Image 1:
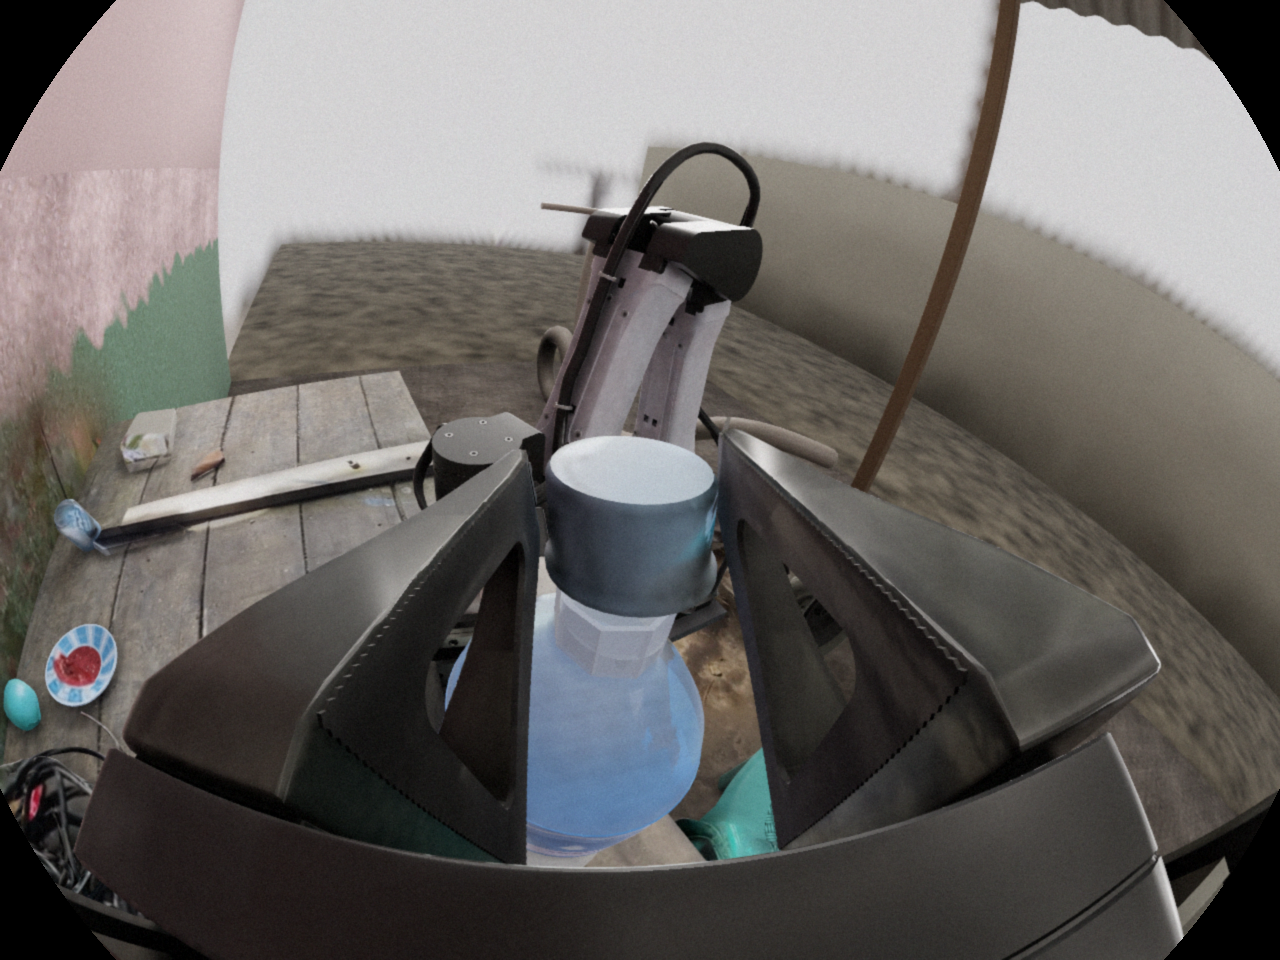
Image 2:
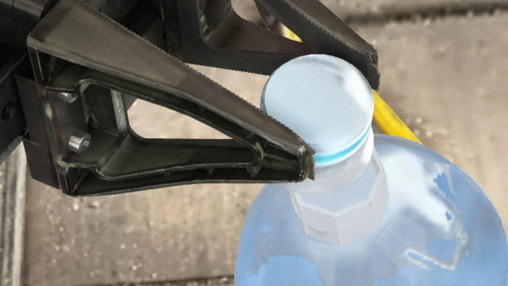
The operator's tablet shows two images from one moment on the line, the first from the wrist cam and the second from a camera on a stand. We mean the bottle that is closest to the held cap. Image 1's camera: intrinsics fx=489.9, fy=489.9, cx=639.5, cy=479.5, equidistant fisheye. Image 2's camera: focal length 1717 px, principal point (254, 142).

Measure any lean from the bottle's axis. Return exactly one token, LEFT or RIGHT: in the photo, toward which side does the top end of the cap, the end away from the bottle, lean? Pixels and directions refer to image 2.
RIGHT
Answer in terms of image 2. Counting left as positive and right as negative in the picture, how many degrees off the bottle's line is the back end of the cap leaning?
-9°
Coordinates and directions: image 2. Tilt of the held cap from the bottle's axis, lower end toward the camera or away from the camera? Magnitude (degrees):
0 degrees
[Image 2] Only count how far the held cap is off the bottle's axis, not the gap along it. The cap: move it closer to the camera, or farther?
Closer
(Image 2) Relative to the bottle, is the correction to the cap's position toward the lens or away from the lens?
Toward the lens
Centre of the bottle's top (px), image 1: (620, 584)
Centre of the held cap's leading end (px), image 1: (630, 561)
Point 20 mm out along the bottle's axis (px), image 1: (638, 514)
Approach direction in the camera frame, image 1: [-0.20, 0.82, 0.53]
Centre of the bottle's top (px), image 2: (334, 172)
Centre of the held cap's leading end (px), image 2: (312, 142)
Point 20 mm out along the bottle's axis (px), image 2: (328, 139)
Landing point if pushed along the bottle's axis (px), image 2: (316, 162)
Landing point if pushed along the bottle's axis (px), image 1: (619, 604)
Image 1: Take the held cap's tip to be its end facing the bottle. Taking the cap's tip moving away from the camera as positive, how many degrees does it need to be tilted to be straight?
6°
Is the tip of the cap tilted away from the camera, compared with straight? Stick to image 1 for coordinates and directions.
No
